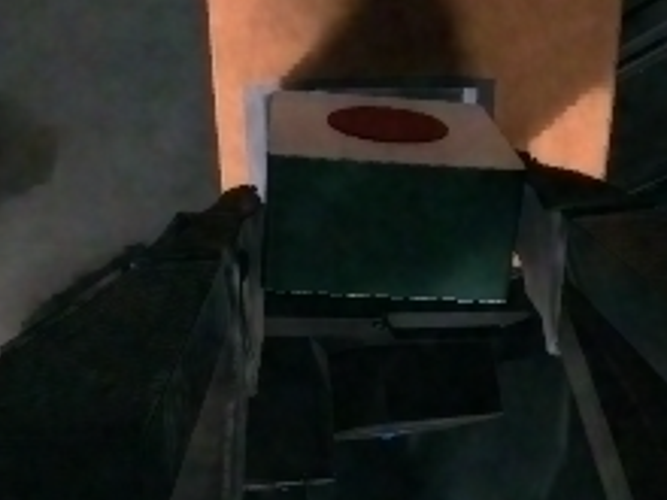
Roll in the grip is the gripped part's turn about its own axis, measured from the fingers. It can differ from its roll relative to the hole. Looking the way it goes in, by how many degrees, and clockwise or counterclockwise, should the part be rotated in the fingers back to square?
It should be rotated 9° counterclockwise back to square.
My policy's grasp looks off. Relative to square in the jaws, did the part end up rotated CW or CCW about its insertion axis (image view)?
CW
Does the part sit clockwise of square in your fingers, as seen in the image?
Yes
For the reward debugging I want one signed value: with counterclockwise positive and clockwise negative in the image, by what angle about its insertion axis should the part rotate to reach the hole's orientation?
6°
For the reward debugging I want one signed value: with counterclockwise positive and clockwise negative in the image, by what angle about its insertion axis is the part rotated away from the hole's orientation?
-6°
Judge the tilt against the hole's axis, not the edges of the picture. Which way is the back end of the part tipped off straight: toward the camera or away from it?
The back end is tipped toward the camera.
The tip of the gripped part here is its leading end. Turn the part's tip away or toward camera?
toward
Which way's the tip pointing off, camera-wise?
Away from the camera.
